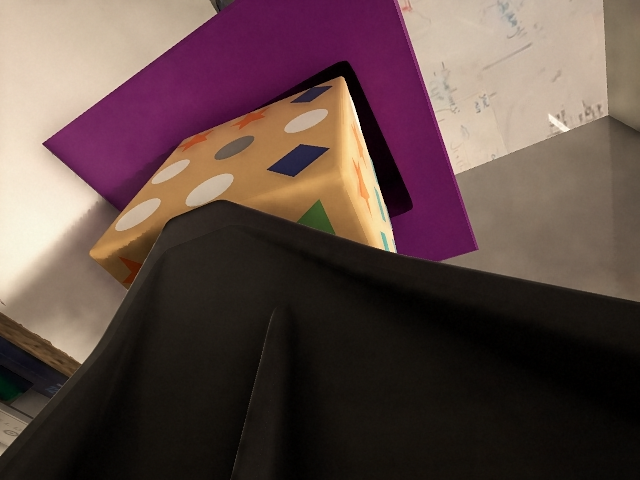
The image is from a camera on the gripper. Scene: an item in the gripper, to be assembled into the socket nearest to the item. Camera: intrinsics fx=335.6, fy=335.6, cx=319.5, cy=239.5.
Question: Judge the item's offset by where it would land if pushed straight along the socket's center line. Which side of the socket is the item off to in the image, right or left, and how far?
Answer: Left, 5.1 mm

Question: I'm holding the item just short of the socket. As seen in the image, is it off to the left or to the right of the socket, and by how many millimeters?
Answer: To the left, 5.1 mm

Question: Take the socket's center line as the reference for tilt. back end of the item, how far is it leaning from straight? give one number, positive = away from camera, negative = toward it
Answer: -2°

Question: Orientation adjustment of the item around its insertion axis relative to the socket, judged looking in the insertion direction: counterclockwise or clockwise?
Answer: counterclockwise

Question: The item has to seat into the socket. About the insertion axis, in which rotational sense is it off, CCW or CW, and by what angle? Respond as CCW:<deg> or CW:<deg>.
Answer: CW:7

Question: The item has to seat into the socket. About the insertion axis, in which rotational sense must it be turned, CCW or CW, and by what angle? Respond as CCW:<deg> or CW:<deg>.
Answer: CCW:7
